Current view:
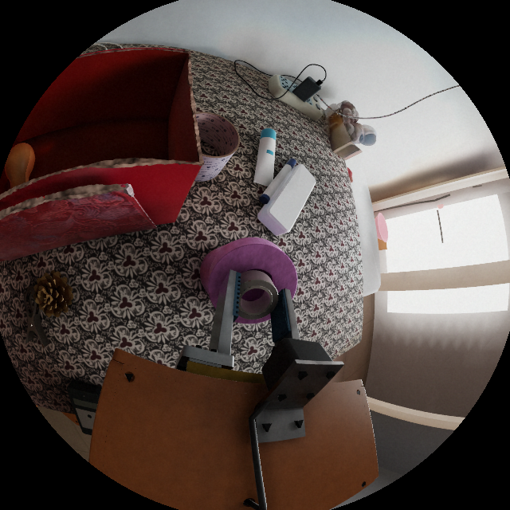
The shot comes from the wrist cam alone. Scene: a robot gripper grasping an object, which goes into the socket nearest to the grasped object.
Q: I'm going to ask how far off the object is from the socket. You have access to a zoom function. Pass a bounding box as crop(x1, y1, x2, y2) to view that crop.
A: crop(190, 230, 290, 330)
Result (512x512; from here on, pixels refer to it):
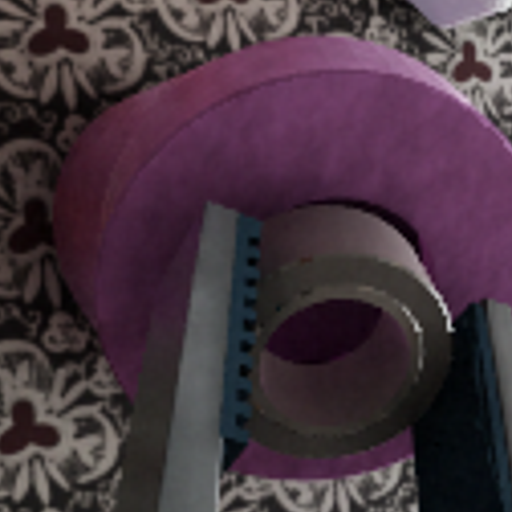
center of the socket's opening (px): (331, 300)
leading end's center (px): (316, 306)
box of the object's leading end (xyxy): [204, 204, 424, 398]
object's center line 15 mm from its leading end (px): (331, 352)
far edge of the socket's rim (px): (359, 384)
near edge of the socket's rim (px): (299, 204)
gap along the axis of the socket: 4.6 mm
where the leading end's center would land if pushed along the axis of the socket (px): (312, 294)
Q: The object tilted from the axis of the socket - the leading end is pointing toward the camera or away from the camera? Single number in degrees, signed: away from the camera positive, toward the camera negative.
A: 0
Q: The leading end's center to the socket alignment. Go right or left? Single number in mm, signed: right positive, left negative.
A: 2.9
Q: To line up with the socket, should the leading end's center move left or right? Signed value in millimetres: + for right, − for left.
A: 2.9
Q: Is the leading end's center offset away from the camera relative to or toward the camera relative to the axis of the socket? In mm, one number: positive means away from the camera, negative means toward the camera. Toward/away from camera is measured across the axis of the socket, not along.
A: -2.4
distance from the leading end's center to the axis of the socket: 3.8 mm
